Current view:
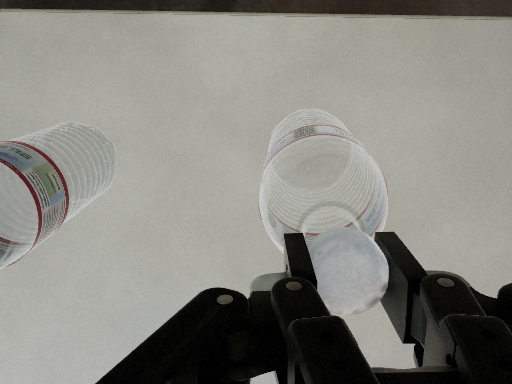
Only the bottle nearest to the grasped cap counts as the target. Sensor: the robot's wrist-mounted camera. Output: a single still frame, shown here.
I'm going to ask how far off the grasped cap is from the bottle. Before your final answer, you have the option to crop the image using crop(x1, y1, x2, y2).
crop(270, 170, 400, 300)
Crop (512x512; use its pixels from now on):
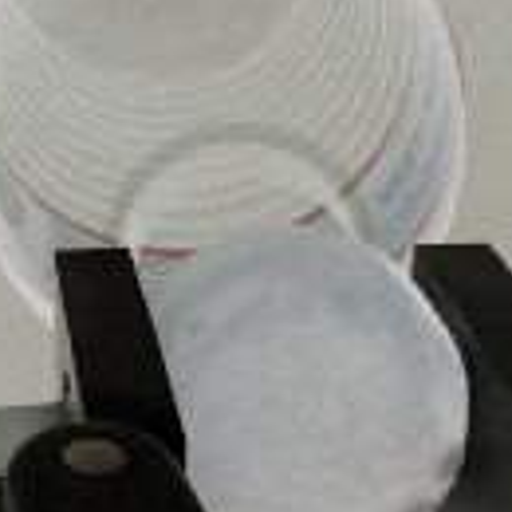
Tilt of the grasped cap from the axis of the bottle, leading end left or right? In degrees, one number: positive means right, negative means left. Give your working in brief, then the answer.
Leading end at [280, 377]
10 mm back along its center line: [304, 422]
If it were straight, that would be at [293, 429]
The difference has a component of 12.1 px right
At about 12.22 px/mm, that's 12.1 / 12.22 = 1.0 mm
Its tail end leans asin(1.0 / 10) = 6° that way, so its leading end points left
=> -6
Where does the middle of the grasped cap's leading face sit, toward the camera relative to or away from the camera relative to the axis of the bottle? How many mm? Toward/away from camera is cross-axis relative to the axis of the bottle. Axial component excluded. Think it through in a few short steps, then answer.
Leading end at [280, 377], bottle at [247, 292]
Gap along the axis ≈ 16.0 mm
Pushed straight on, it lands at [262, 307]
Its miss has a component of 17.9 px away from the camera
Scale that way ≈ 9.67 px/mm
Offset = 17.9 / 9.67 = 1.9 mm
=> away, 1.9 mm
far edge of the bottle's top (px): [273, 397]
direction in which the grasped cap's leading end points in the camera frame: [-0.02, -0.21, 0.98]
